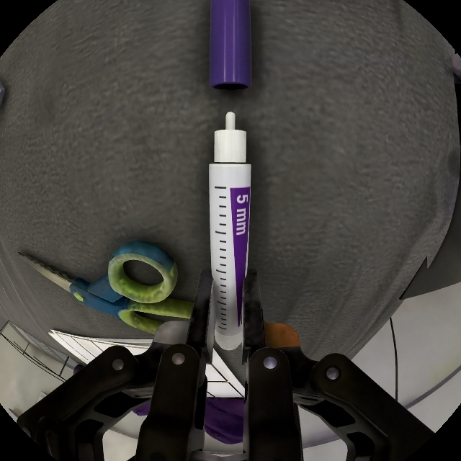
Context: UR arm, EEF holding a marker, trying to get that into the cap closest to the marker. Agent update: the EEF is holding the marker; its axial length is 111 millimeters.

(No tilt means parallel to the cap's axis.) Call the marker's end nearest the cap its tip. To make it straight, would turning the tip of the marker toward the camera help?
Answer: Yes
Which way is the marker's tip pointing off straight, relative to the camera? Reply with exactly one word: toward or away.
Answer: away
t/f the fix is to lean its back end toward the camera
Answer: false
